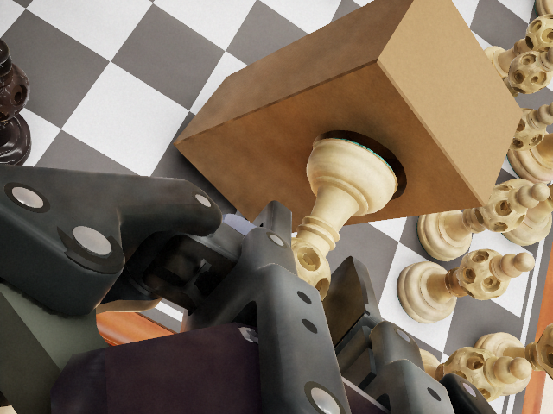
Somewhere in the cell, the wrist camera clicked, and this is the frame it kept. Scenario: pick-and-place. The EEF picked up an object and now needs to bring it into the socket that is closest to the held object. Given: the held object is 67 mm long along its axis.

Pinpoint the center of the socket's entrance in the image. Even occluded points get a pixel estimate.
(357, 168)

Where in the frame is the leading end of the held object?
(355, 166)

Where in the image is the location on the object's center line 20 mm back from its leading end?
(327, 217)

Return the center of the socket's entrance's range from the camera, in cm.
19.6 cm

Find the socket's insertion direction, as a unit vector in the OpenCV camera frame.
[0.46, -0.74, 0.49]

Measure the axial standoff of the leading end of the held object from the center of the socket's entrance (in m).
0.0036

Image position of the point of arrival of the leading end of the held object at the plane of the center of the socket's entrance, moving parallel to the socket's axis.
(360, 158)

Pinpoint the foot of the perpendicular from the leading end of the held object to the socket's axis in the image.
(353, 176)

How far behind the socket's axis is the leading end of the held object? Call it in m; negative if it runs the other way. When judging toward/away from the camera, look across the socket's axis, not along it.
-0.0053

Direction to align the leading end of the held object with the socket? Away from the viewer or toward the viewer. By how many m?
0.0053 m away

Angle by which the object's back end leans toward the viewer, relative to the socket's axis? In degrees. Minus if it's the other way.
-8.0

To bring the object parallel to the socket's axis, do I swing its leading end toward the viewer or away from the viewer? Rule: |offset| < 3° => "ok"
away
